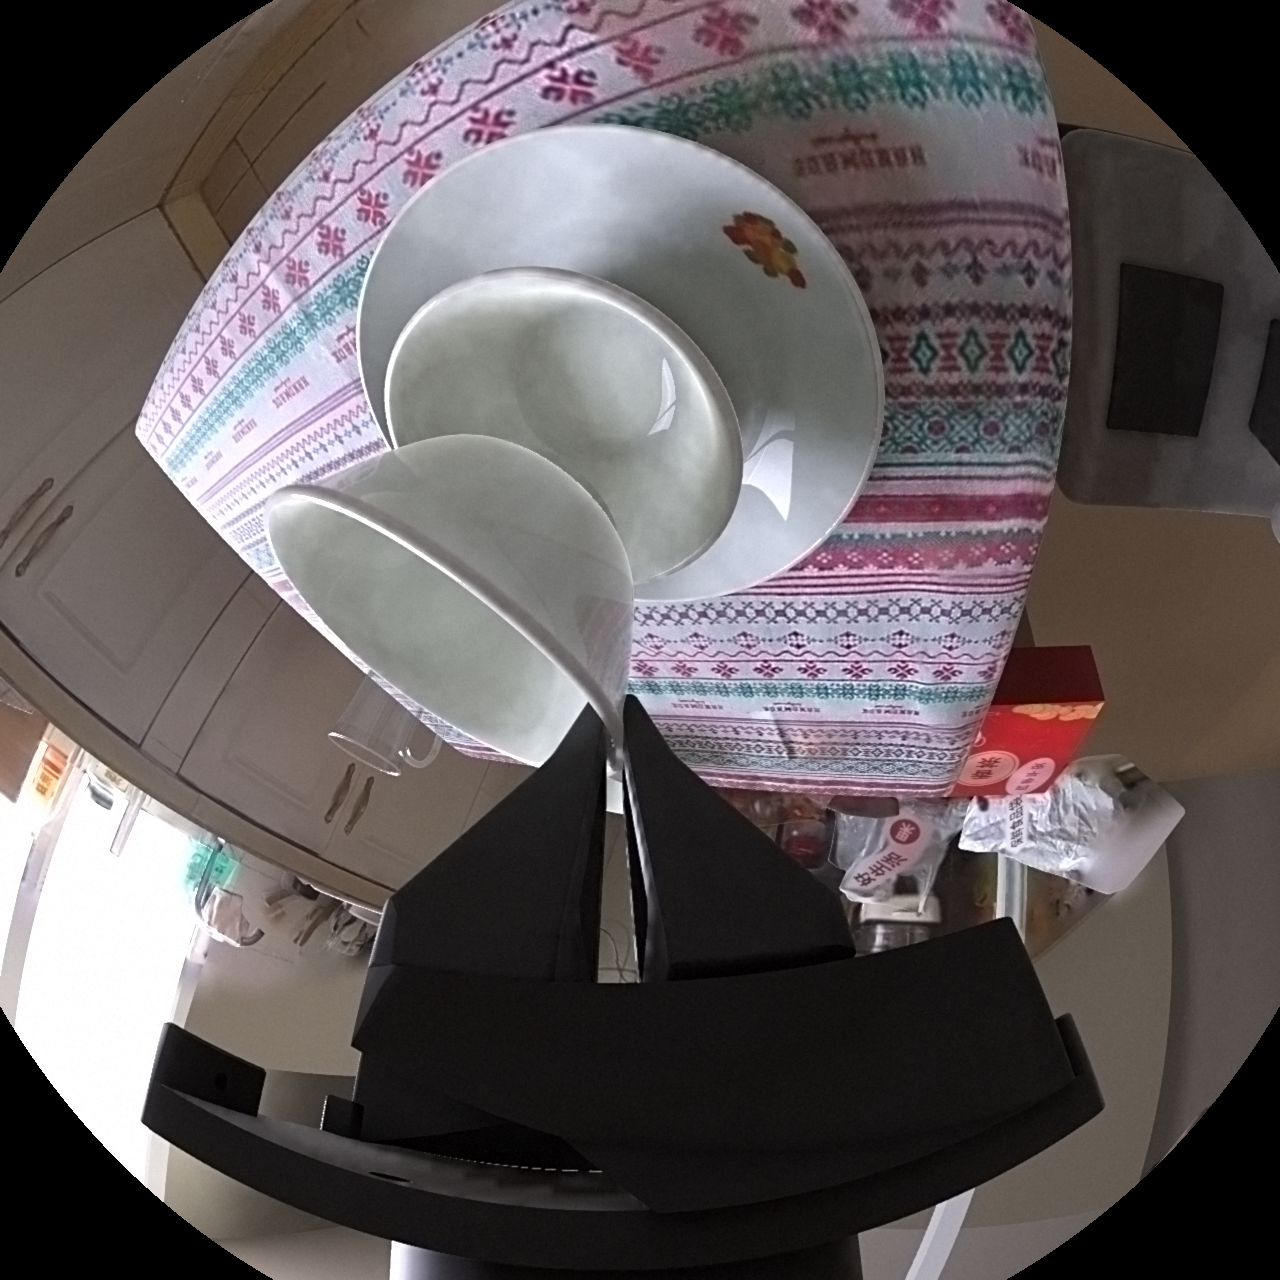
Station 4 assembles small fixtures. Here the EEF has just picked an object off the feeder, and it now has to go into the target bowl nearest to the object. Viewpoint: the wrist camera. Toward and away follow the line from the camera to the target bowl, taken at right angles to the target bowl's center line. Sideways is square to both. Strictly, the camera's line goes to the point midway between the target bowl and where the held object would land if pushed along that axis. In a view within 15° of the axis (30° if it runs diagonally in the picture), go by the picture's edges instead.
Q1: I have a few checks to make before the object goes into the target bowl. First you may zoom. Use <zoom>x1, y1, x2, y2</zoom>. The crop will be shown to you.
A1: <zoom>80, 120, 840, 880</zoom>
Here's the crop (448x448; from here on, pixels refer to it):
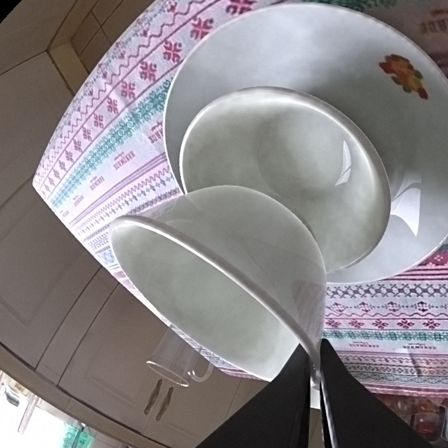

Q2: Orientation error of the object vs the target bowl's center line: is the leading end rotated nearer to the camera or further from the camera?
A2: nearer

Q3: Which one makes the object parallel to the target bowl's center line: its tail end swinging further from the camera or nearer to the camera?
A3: nearer

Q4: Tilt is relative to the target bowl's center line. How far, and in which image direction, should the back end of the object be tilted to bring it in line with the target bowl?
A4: 7° to the right

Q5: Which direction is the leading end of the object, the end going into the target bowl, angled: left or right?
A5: right

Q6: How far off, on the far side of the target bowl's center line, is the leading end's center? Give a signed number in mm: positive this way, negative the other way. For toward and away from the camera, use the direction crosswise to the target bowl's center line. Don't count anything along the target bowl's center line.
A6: 14.6

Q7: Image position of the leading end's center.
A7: (268, 233)

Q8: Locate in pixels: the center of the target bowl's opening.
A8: (272, 198)

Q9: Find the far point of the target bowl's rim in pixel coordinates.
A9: (241, 253)

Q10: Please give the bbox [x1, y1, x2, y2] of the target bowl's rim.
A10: [183, 94, 382, 271]

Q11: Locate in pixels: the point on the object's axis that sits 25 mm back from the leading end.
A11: (240, 269)

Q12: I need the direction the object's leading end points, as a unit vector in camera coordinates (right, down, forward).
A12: [0.41, -0.77, 0.49]

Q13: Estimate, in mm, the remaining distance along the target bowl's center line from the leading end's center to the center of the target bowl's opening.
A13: 7.1 mm

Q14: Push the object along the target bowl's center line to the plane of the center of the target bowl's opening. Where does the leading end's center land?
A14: (274, 224)

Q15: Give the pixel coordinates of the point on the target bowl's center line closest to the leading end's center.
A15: (267, 207)
